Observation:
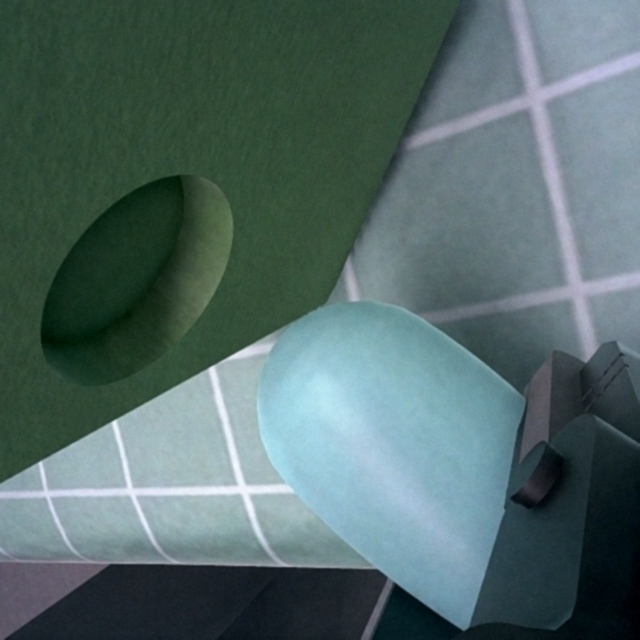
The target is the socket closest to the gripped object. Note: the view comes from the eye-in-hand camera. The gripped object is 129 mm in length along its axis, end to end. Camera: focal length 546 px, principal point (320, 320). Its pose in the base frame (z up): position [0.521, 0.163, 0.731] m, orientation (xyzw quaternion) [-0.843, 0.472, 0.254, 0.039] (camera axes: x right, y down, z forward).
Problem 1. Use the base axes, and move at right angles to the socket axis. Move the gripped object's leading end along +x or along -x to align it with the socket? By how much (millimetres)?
5 mm +x

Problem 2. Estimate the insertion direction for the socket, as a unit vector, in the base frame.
[0.00, 1.00, 0.00]

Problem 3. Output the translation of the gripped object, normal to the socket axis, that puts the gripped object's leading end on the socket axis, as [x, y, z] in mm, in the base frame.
[4.8, 0.0, 19.2]

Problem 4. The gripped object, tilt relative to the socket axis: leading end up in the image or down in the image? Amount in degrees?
4° up

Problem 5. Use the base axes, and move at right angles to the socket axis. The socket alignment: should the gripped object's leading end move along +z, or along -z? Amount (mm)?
19 mm +z

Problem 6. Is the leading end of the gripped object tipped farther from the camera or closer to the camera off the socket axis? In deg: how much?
1° farther

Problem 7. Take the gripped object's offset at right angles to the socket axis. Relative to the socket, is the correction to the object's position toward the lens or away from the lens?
Toward the lens
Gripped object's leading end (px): (284, 340)
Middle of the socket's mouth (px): (150, 287)
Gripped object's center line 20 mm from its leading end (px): (380, 422)
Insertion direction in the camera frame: [-0.78, -0.55, 0.31]
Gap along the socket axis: 13 mm
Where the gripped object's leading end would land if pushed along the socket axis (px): (226, 297)
